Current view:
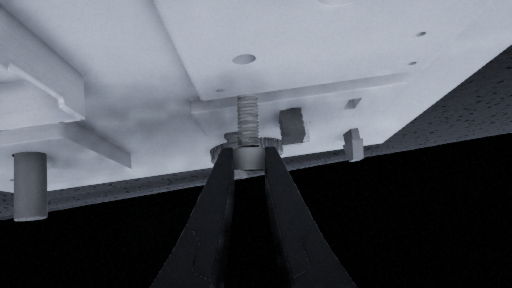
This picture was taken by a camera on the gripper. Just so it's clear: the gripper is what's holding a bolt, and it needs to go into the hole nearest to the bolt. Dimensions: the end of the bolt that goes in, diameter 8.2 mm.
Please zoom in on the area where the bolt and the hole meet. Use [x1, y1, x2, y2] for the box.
[190, 20, 340, 170]
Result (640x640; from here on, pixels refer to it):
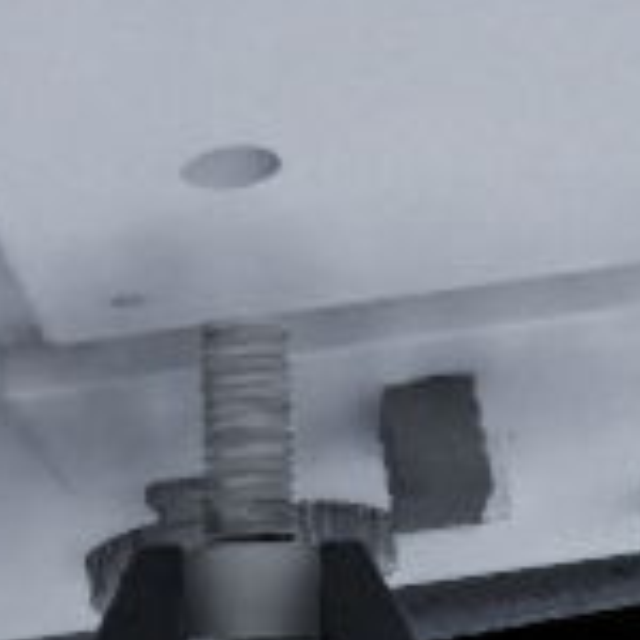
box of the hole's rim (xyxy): [182, 147, 278, 192]
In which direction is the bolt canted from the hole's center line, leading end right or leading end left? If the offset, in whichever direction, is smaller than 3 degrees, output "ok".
right
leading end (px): (244, 328)
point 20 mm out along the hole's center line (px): (260, 377)
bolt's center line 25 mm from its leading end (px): (252, 605)
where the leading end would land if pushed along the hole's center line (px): (223, 176)
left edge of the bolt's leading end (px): (198, 329)
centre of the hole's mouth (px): (230, 170)
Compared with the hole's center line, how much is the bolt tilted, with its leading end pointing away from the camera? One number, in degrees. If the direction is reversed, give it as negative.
-6
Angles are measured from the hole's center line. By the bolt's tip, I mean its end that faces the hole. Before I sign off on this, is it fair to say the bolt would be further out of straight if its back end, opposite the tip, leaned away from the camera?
Yes
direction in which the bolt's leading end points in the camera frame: [-0.03, -0.99, 0.13]
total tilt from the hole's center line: 9 degrees
